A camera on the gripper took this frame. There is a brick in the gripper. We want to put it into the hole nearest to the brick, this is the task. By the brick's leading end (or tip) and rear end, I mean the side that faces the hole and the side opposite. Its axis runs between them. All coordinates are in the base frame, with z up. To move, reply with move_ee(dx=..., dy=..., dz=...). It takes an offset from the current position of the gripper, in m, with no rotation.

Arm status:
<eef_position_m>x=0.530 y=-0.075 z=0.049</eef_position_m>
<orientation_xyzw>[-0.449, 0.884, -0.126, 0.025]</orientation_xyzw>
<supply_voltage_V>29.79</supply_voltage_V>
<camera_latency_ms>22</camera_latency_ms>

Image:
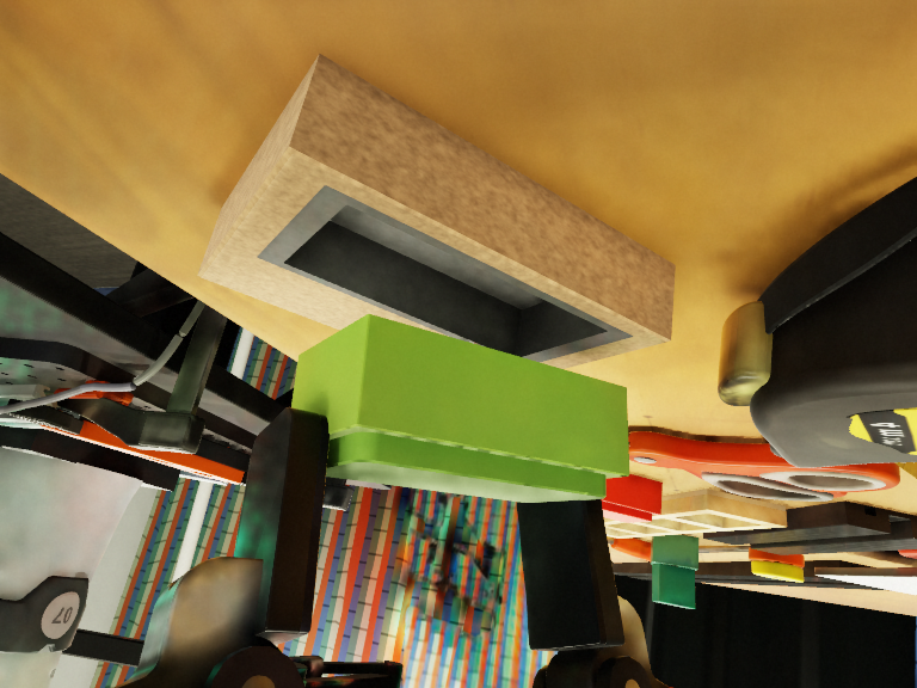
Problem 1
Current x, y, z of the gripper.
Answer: x=0.530 y=-0.075 z=0.049

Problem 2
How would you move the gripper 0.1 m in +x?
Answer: move_ee(dx=0.100, dy=0.000, dz=0.000)

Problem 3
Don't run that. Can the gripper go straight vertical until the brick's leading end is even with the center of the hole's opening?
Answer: move_ee(dx=0.000, dy=0.000, dz=-0.016)
